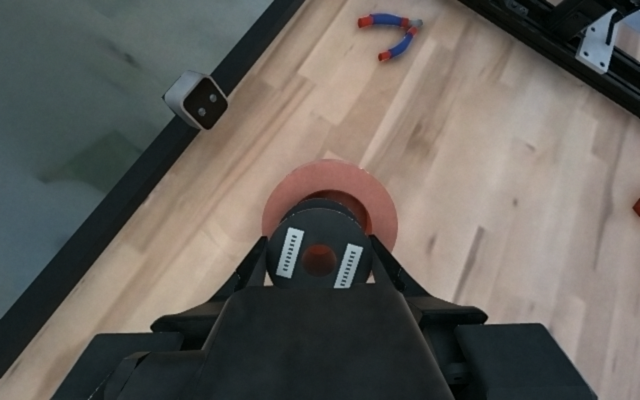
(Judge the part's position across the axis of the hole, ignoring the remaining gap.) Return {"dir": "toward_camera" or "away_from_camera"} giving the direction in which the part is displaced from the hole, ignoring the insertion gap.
{"dir": "away_from_camera"}
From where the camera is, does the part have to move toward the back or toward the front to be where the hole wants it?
front
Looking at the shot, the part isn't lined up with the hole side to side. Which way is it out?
Left
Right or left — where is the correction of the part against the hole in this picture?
Right
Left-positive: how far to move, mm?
-9 mm
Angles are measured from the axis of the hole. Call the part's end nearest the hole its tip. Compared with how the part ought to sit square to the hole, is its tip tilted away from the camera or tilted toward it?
Away from the camera
